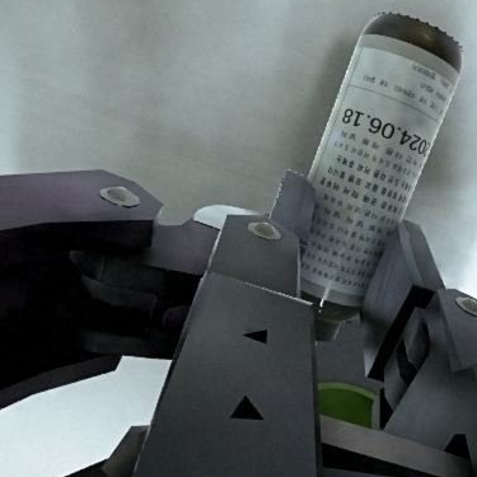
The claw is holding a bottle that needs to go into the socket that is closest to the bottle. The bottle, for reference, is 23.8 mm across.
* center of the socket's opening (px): (349, 418)
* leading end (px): (305, 325)
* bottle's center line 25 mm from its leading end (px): (341, 232)
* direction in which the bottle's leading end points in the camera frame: [-0.36, 0.91, 0.20]
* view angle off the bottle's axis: 70.6°
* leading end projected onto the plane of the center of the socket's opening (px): (286, 395)
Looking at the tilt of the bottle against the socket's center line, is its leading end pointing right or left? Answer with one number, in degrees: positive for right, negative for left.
-5.6
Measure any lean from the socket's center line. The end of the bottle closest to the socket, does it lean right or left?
It leans left.
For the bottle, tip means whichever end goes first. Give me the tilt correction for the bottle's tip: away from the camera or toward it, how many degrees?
Away from the camera, 8.1°
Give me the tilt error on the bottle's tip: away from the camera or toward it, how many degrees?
Toward the camera, 8.1°
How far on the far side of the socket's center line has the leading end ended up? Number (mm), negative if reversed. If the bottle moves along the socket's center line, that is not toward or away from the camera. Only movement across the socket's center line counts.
2
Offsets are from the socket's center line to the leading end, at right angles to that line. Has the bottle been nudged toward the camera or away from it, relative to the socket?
Away from it
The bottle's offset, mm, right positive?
-17 mm
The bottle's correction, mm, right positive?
17 mm
